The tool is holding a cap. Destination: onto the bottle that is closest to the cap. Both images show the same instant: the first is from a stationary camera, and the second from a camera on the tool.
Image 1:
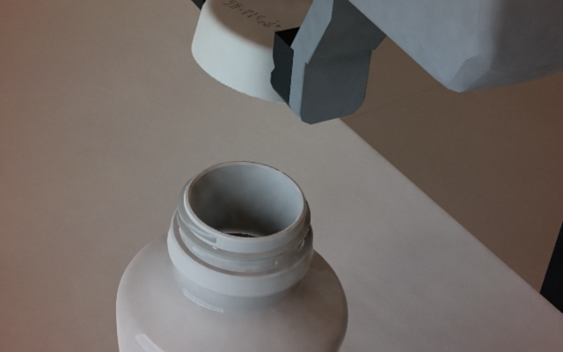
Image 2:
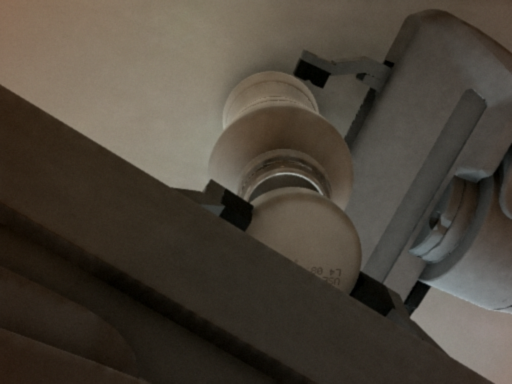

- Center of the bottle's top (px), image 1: [245, 198]
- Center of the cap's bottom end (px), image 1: [265, 66]
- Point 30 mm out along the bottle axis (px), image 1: [256, 109]
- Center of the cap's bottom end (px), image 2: [291, 249]
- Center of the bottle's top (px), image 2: [285, 211]
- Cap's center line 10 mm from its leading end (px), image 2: [295, 257]
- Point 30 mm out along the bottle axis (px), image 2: [290, 245]
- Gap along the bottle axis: 41.0 mm
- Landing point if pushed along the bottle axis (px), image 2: [283, 202]
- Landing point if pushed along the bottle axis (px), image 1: [250, 190]
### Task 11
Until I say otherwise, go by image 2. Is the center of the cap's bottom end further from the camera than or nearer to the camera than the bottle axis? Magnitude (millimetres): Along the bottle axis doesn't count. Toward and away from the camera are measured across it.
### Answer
Nearer, 3.9 mm
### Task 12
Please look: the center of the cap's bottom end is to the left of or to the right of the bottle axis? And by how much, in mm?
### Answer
Left, 0.1 mm
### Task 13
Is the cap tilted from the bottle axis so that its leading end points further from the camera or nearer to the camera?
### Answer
Further
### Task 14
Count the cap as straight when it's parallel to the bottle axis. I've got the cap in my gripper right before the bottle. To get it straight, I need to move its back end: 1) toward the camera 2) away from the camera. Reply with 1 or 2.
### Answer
2
